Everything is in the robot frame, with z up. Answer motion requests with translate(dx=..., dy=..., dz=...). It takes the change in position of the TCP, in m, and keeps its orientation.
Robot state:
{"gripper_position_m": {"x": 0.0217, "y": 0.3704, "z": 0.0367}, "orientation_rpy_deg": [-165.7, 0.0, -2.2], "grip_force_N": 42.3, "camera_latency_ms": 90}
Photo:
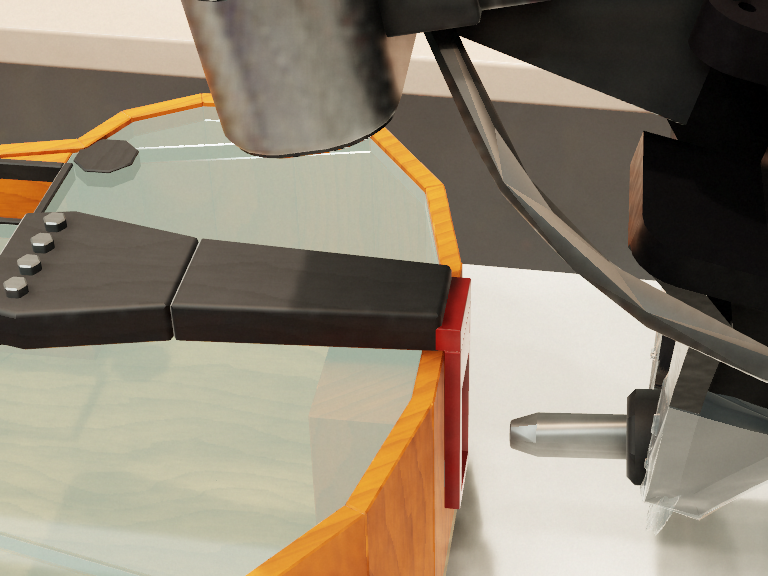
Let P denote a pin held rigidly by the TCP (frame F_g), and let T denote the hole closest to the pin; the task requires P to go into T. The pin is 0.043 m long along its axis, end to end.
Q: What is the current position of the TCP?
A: {"x": 0.0217, "y": 0.3704, "z": 0.0367}
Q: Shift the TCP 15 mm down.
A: translate(dx=0.0000, dy=0.0000, dz=-0.0150)
